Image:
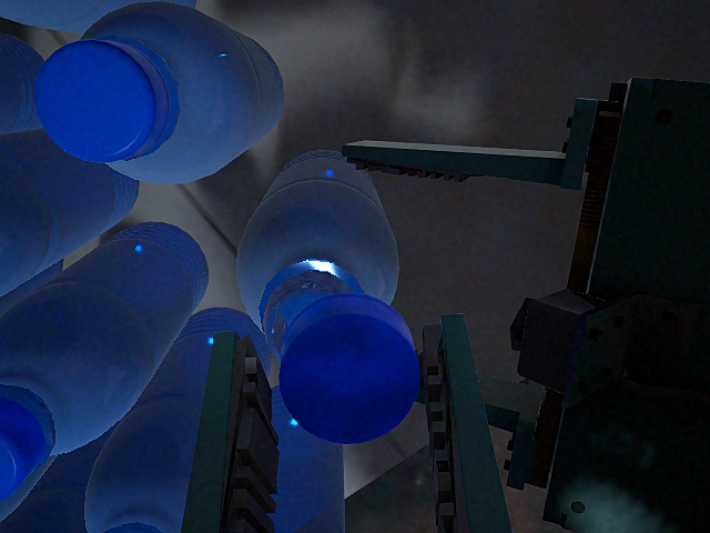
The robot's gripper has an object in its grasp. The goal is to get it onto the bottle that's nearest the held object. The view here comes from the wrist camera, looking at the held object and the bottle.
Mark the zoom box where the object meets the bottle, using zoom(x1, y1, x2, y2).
zoom(240, 210, 520, 490)
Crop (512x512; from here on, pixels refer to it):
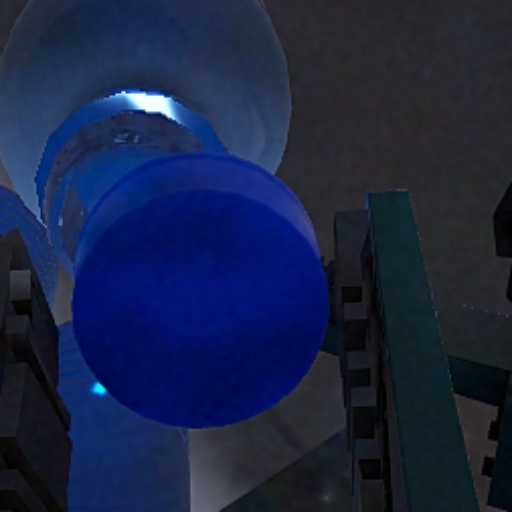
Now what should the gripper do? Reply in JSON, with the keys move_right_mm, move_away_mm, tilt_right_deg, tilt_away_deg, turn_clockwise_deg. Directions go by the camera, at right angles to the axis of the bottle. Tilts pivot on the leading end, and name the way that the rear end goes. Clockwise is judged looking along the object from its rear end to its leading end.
{"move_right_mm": -8.6, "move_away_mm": 6.5, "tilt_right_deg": -1, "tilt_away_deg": 0, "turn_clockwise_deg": 0}
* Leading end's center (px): (197, 266)
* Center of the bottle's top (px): (132, 225)
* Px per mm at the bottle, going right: 6.9
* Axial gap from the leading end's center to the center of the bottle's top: 29 mm
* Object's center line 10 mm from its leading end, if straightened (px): (198, 303)
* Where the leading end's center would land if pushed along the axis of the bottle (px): (194, 185)
